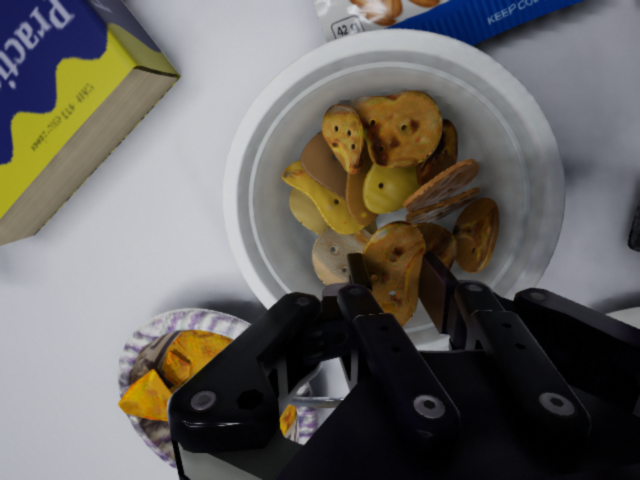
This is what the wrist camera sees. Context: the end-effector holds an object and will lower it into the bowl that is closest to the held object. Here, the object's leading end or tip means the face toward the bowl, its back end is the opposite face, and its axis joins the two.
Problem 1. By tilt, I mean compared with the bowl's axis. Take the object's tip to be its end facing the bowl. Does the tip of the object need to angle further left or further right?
Further right
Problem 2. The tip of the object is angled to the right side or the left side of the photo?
It is angled to the left side.
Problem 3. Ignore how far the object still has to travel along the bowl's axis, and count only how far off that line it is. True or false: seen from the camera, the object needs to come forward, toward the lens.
True
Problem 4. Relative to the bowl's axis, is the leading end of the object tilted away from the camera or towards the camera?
towards
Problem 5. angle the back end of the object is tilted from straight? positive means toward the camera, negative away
-5°
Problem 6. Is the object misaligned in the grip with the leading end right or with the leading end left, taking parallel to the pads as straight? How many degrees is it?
6 deg right
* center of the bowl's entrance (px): [377, 216]
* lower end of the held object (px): [388, 277]
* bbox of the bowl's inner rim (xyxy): [235, 50, 545, 349]
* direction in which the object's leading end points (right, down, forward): [0.09, -0.37, 0.93]
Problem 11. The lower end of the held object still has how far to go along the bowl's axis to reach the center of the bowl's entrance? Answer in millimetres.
Unclear when looking along the axis: roughly 0 to 15 mm. A look from the side would help.
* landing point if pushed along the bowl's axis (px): [388, 273]
